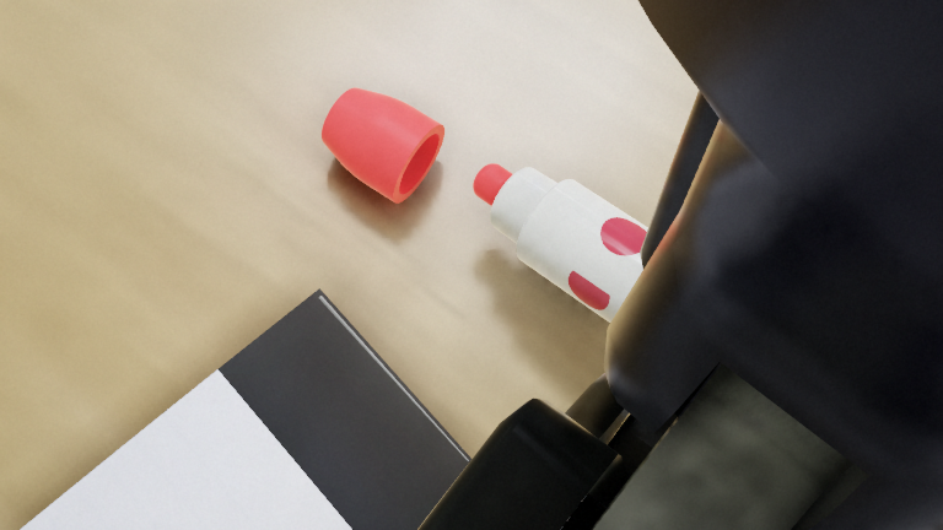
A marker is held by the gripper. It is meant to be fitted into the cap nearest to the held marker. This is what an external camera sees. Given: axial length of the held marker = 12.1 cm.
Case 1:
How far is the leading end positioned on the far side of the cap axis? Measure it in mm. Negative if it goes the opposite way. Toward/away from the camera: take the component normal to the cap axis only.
-7

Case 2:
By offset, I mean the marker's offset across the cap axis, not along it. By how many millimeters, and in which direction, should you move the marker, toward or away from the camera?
7 mm away from the camera

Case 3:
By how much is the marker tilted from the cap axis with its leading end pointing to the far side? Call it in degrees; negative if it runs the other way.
12

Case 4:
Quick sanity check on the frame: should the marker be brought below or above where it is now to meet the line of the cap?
Below

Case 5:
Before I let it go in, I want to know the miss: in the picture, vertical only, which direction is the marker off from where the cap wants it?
Up

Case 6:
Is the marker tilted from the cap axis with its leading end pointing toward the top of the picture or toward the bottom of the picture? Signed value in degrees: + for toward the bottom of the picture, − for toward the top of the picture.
-2

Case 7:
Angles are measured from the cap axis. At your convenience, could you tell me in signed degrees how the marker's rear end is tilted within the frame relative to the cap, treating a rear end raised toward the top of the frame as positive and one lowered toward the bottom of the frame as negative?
-2°
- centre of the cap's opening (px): [419, 164]
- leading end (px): [480, 175]
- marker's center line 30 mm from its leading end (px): [614, 265]
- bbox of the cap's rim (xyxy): [399, 133, 438, 194]
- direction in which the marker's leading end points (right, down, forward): [-0.75, -0.54, 0.37]
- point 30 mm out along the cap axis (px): [552, 246]
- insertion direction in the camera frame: [-0.83, -0.53, 0.17]
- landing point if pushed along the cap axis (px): [421, 139]
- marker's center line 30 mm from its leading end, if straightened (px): [623, 263]
